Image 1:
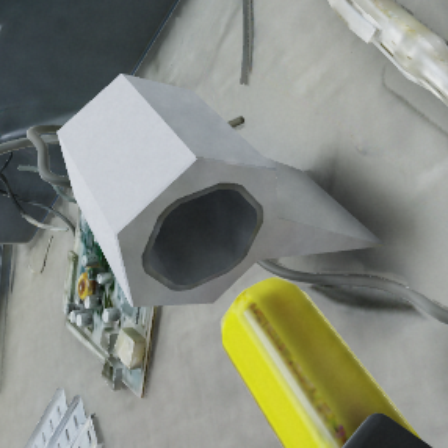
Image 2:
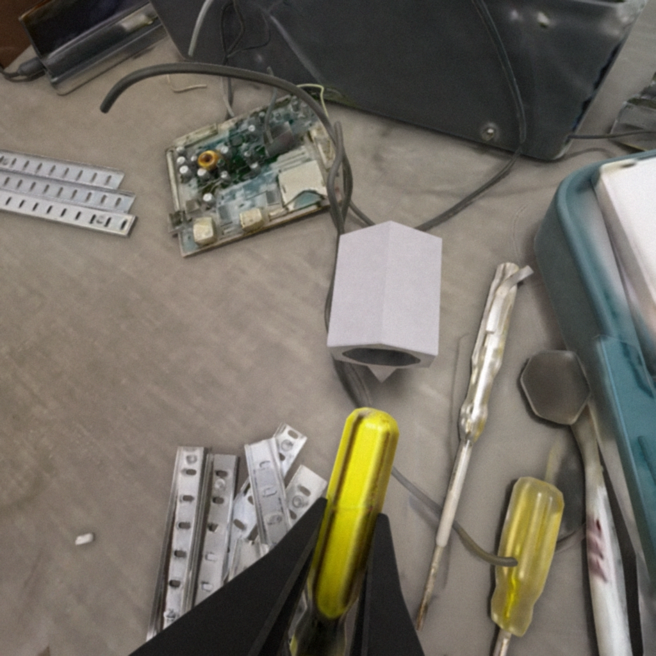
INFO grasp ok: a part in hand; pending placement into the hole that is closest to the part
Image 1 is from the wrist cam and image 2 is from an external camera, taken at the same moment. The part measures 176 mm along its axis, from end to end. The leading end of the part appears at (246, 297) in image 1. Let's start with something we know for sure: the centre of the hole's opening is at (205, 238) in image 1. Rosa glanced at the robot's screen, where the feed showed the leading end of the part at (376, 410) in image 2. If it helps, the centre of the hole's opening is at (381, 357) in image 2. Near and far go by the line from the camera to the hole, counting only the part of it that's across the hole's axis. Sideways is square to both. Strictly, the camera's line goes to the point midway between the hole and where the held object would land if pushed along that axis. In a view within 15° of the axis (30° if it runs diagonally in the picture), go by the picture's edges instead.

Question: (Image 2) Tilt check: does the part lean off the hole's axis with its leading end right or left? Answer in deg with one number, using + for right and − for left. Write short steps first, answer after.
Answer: Leading end at (376, 410)
50 mm back along its center line: (343, 550)
If it were straight, that would be at (363, 567)
The difference has a component of 22.8 px left
At about 3.01 px/mm, that's 22.8 / 3.01 = 7.6 mm
Its tail end leans asin(7.6 / 50) = 9° that way, so its leading end points right
Final answer: 9

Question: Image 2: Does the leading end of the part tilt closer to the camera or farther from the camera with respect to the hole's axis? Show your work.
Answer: If it were straight, the part would be seen about 86° from end-on
It's seen about 97° from end-on
Its tail end leans 97 - 86 = 11° farther from the camera, so its leading end points closer to the camera
Final answer: closer

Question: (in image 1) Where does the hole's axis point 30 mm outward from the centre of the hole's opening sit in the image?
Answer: (278, 334)

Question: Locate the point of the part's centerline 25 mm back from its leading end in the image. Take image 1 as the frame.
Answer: (328, 407)

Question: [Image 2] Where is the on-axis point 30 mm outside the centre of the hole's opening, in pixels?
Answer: (374, 440)

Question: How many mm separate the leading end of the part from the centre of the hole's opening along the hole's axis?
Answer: 19.4 mm

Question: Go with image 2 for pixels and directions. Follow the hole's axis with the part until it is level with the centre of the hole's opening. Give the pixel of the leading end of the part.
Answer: (380, 357)

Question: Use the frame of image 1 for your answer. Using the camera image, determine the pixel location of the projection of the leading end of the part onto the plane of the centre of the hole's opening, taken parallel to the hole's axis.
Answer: (203, 238)
